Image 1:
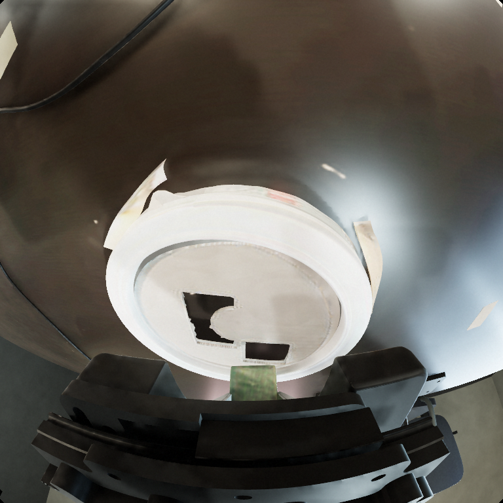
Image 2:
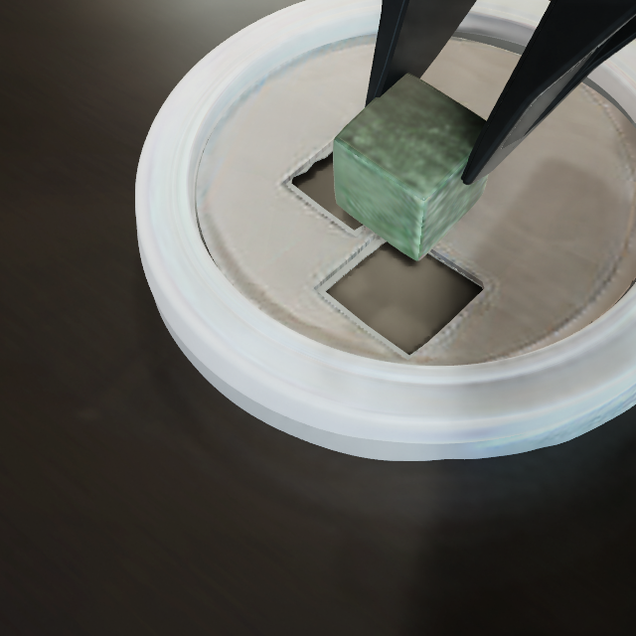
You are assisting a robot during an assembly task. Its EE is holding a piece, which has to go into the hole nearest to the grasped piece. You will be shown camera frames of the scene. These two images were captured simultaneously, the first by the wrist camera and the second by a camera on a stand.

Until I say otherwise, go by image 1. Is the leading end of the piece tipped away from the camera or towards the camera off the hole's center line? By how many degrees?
5.2° towards

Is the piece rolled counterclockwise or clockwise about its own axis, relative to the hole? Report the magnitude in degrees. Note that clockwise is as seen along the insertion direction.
1.2° counterclockwise

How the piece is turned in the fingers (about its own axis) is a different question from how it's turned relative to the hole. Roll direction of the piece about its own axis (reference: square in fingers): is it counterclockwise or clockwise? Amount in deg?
0.7° counterclockwise

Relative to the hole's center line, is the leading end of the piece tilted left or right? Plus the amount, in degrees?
5.9° left

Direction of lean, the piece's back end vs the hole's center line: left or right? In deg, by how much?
5.9° right

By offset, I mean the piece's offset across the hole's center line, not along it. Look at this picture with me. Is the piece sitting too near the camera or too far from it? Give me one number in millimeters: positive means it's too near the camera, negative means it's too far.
+11.7 mm

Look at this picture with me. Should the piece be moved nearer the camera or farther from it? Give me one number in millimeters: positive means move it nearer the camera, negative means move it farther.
-11.7 mm

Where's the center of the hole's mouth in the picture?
(265, 354)

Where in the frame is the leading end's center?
(253, 372)

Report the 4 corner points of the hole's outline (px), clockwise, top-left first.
(241, 341), (290, 344), (285, 364), (242, 362)

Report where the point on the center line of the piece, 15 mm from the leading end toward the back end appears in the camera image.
(253, 391)

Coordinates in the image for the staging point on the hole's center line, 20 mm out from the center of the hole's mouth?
(263, 376)

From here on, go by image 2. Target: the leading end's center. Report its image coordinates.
(409, 199)

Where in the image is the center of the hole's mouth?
(399, 287)

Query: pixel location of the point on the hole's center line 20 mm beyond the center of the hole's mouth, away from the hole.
(400, 243)

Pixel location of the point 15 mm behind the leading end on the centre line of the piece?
(412, 167)

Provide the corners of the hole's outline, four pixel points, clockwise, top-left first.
(311, 290), (390, 220), (488, 285), (409, 362)

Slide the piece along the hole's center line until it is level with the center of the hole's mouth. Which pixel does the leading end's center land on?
(407, 250)

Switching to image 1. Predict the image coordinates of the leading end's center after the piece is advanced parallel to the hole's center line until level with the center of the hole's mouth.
(256, 346)

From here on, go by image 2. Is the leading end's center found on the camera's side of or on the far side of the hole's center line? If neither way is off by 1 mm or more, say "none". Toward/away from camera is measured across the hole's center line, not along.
far side

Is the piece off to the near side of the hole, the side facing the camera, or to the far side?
far

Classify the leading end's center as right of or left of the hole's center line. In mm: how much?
1.8 mm right
